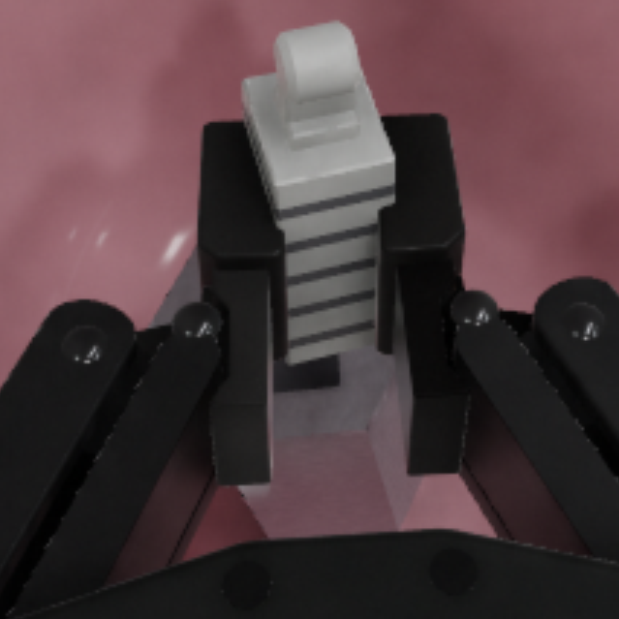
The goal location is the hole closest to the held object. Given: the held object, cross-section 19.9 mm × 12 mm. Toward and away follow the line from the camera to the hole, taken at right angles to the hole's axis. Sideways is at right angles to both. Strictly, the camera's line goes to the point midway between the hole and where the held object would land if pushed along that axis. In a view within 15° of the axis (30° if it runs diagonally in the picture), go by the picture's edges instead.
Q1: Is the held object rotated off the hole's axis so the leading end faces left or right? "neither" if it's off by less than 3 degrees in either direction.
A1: Left
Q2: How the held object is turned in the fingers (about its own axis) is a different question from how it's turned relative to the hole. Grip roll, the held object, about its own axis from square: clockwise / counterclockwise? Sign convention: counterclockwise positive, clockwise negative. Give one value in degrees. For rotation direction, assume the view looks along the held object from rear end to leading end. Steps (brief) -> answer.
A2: Across its leading end, its midline runs from x=265, y=290 to x=369, y=266
Square in the fingers, that would run from x=264, y=280 to x=371, y=275
So it's rolled about 13° counterclockwise
=> 13
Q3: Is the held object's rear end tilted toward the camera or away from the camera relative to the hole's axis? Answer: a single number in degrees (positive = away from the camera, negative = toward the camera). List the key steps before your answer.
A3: Leading end at x=318, y=278
30 mm back along its center line: x=317, y=104
If it were straight, that would be at x=276, y=146
The difference has a component of 30.0 px away from the camera
At about 8.89 px/mm, that's 30.0 / 8.89 = 3.4 mm
Its rear end leans asin(3.4 / 30) = 7° that way, so its leading end points toward the camera
=> 7
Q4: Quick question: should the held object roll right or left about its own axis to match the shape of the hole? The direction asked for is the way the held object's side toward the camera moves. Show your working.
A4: Across its leading end, its midline runs from x=265, y=290 to x=369, y=266
Matched to the hole, that would run from x=264, y=280 to x=371, y=276
So it's rolled about 13° right
=> Left
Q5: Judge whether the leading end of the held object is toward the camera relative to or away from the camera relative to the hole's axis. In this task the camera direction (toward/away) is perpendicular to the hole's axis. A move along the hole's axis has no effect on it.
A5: Toward
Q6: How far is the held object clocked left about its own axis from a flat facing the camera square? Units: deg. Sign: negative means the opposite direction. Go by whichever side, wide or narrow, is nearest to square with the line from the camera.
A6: -14
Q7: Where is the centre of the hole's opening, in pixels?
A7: x=286, y=316
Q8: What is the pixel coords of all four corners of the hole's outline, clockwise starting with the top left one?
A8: x=236, y=249, x=332, y=239, x=340, y=386, x=238, y=397
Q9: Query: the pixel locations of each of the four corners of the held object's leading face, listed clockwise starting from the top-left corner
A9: x=245, y=219, x=345, y=197, x=395, y=340, x=287, y=367
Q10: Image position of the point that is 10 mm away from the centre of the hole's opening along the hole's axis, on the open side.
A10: x=275, y=285
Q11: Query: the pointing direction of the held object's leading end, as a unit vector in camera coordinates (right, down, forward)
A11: [-0.04, 0.69, 0.73]
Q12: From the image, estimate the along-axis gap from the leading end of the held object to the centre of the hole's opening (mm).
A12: 36.2 mm
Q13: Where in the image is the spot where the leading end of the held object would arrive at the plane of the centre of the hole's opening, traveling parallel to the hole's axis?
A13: x=354, y=393
